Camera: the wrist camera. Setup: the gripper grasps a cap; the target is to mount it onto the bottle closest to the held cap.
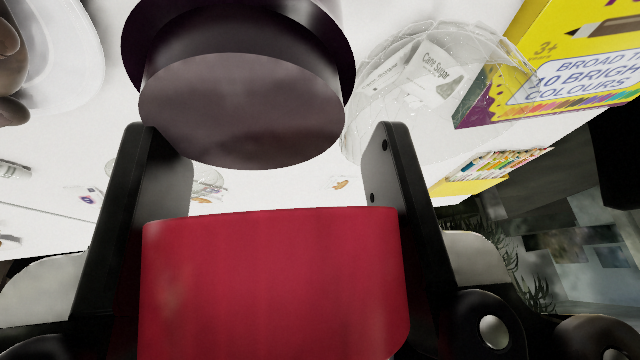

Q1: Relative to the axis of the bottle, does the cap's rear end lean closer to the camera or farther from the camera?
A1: Farther

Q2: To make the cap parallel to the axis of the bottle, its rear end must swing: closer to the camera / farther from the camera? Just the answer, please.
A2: Closer

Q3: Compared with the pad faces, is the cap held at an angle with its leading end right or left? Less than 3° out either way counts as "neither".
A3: neither

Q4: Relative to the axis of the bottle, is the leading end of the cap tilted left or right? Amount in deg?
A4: 0°

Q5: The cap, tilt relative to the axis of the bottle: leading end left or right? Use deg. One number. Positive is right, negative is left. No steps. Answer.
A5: 0

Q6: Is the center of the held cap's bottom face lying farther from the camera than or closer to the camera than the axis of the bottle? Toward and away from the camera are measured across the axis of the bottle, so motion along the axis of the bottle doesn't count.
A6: Farther

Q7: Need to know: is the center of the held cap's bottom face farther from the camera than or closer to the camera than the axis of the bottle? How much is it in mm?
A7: Farther, 5 mm

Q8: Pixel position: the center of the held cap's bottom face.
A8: [280, 218]

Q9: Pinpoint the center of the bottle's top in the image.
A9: [252, 131]

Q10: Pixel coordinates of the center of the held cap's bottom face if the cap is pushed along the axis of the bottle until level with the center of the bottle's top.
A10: [276, 143]

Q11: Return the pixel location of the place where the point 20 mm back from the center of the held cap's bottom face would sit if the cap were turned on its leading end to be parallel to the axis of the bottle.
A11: [285, 320]
